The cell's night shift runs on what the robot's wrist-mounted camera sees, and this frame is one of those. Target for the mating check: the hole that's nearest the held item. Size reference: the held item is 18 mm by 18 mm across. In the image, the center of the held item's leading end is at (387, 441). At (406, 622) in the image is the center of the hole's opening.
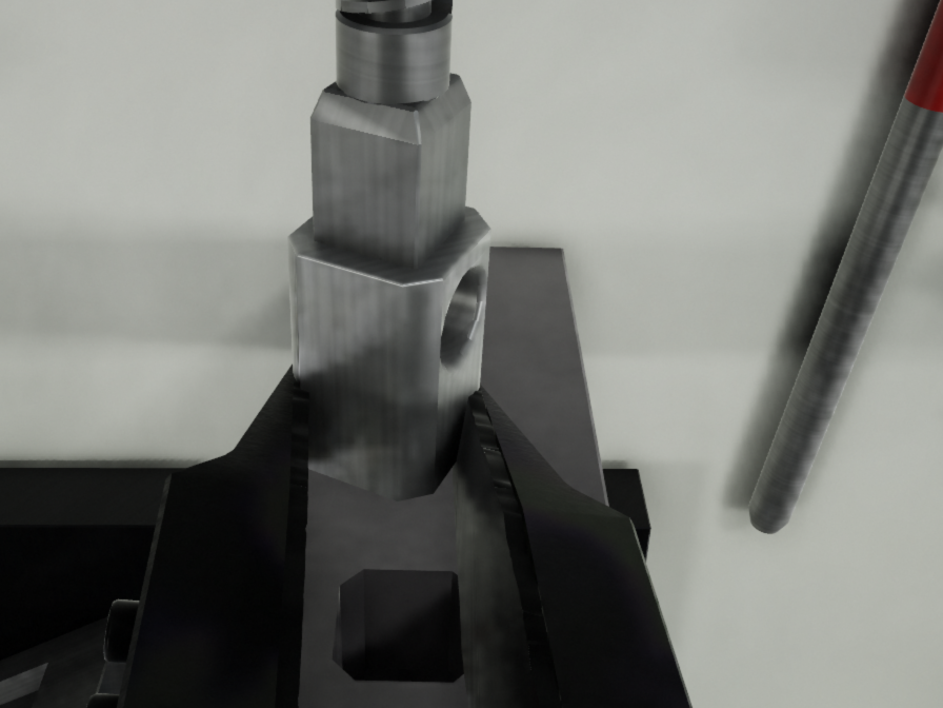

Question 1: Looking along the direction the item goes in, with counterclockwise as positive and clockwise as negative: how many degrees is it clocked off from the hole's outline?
-25.1°

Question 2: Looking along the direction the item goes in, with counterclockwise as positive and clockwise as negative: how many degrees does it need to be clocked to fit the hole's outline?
25.1°

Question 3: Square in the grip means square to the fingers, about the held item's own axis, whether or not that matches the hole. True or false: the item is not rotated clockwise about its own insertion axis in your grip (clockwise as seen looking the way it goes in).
False

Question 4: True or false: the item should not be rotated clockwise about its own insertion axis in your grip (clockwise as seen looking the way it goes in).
True

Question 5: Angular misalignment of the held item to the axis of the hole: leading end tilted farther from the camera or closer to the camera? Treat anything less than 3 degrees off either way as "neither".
neither

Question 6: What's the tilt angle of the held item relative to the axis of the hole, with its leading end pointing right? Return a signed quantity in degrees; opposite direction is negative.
-0.8

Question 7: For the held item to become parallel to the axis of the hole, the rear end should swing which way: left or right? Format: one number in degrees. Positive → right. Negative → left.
-0.8

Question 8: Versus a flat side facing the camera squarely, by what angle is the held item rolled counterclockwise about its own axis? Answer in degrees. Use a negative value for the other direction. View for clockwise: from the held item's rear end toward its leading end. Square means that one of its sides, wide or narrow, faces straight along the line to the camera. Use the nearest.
-26.9

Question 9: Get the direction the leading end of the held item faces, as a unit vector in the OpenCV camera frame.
[-0.03, 0.84, 0.55]

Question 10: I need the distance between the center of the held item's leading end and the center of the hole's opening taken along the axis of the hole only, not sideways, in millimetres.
32.0 mm

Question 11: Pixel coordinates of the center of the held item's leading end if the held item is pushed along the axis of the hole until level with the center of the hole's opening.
(387, 622)
